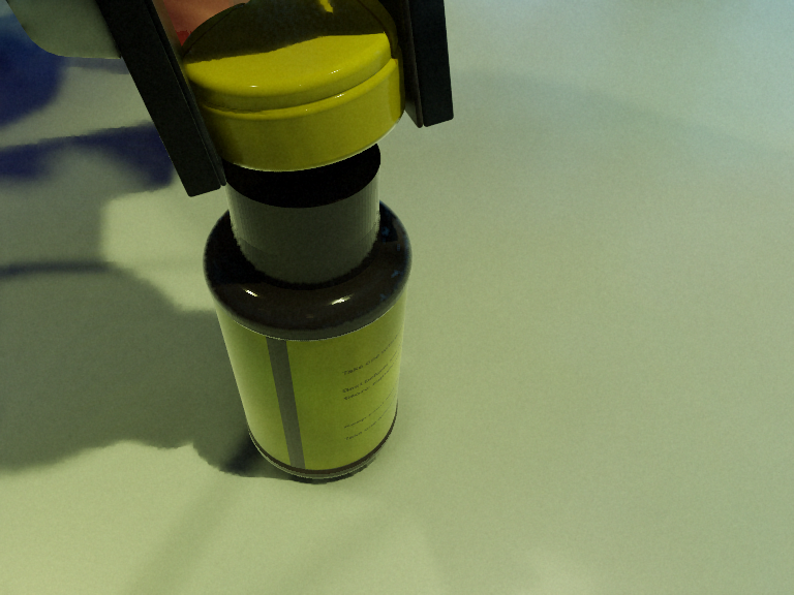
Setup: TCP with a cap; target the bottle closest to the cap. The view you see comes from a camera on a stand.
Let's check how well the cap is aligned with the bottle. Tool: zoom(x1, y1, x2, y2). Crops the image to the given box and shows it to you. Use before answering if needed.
zoom(50, 0, 400, 350)
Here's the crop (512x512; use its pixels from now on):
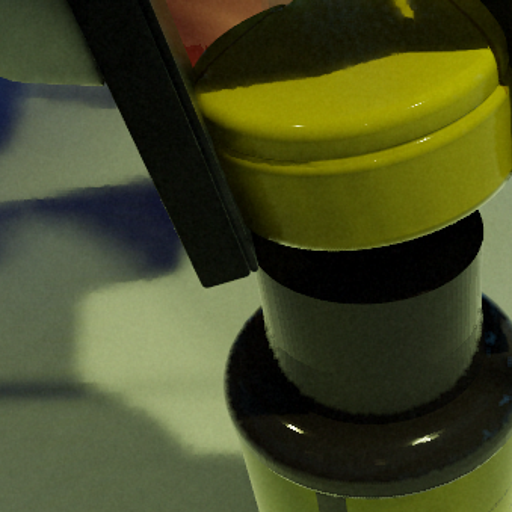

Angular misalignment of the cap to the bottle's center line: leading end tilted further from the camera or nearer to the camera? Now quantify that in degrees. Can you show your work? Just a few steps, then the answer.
Leading end at (374, 161)
10 mm back along its center line: (356, 91)
If it were straight, that would be at (368, 91)
The difference has a component of 1.9 px further from the camera
At about 3.98 px/mm, that's 1.9 / 3.98 = 0.5 mm
Its top leans asin(0.5 / 10) = 3° that way, so its leading end points nearer to the camera
Answer: Nearer, 3°

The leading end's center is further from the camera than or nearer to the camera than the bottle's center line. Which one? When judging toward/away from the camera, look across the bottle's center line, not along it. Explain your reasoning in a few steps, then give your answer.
Leading end at (374, 161), bottle at (367, 226)
Gap along the axis ≈ 8.3 mm
Pushed straight on, it lands at (378, 212)
Its miss has a component of 13.3 px further from the camera
Scale that way ≈ 4.22 px/mm
Offset = 13.3 / 4.22 = 3.2 mm
Answer: Further
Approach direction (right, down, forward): [-0.04, 0.65, 0.76]
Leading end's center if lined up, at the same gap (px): (362, 174)
